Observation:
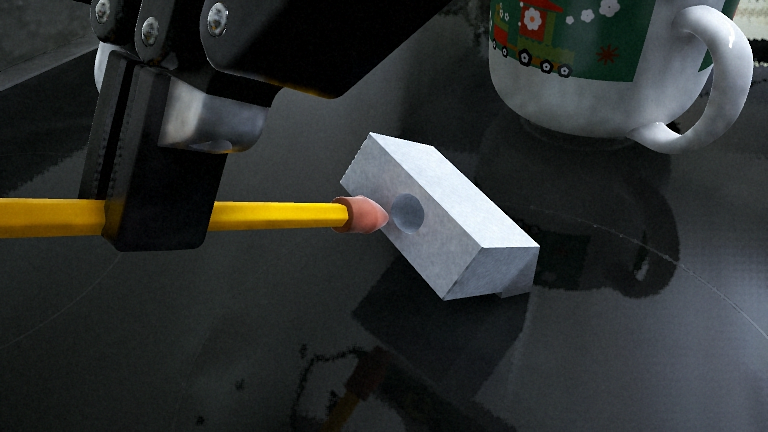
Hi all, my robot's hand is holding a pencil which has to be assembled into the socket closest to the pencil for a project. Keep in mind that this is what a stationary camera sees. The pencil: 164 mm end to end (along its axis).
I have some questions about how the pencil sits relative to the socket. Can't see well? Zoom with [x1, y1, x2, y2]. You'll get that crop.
[260, 100, 460, 300]
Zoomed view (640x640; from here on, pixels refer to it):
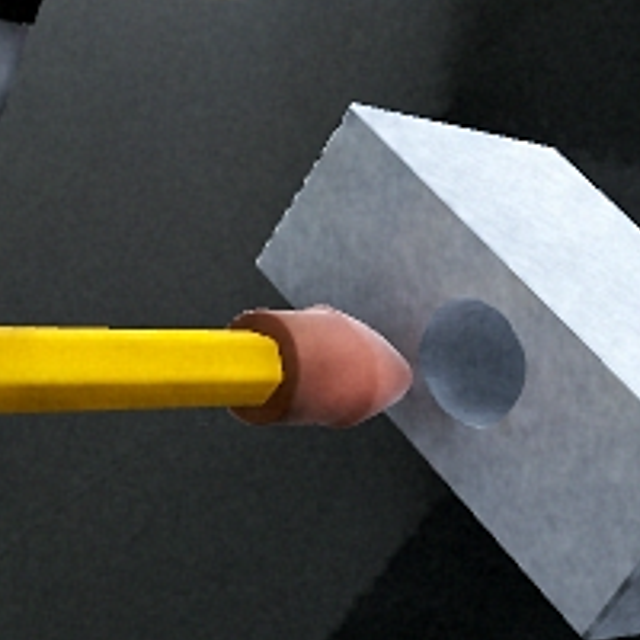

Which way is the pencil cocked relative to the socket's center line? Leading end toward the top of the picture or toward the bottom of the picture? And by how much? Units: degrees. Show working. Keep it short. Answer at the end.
Leading end at (387, 366)
50 mm back along its center line: (49, 370)
If it were straight, that would be at (24, 347)
The difference has a component of 21.0 px toward the bottom of the picture
At about 11.31 px/mm, that's 21.0 / 11.31 = 1.9 mm
Its rear end leans asin(1.9 / 50) = 2° that way, so its leading end points toward the top of the picture
So: up, 2°

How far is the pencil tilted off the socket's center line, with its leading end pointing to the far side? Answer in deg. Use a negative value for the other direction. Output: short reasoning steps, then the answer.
If it were straight, the pencil would be seen about 40° from end-on
It's seen about 36° from end-on
Its rear end leans 40 - 36 = 4° to the near side, so its leading end points to the far side
So: 4

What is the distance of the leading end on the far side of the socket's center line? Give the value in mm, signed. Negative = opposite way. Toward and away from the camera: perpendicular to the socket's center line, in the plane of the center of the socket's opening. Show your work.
Leading end at (387, 366), socket at (471, 361)
Gap along the axis ≈ 1.5 mm
Pushed straight in, it lands at (395, 367)
Its miss has a component of 75.2 px to the far side
Scale that way ≈ 7.13 px/mm
Offset = 75.2 / 7.13 = 10.5 mm
So: 10.5
